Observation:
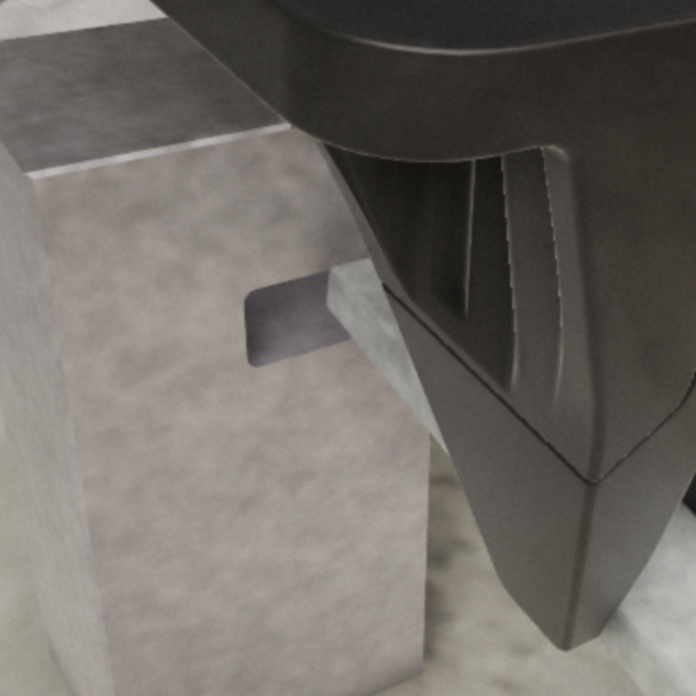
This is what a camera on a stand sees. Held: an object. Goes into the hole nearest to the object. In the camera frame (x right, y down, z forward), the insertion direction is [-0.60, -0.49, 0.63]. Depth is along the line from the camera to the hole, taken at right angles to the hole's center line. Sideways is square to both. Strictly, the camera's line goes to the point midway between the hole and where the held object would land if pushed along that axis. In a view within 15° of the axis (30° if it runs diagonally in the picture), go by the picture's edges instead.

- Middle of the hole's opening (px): x=321, y=311
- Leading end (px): x=381, y=272
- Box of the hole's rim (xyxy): [243, 253, 392, 370]
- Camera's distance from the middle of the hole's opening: 15.7 cm
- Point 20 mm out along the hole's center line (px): x=407, y=402
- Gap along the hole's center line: 4.6 mm
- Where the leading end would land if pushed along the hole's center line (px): x=361, y=253
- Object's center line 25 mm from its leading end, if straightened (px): x=500, y=387
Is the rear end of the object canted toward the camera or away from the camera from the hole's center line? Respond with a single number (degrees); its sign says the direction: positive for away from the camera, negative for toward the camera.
5
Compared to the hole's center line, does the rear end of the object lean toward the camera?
No
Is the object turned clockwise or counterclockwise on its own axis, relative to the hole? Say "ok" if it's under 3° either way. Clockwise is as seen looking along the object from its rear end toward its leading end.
ok
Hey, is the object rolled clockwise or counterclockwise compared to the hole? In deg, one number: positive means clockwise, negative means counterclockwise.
2
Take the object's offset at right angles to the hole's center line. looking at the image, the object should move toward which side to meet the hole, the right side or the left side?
the left side
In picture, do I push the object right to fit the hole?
No
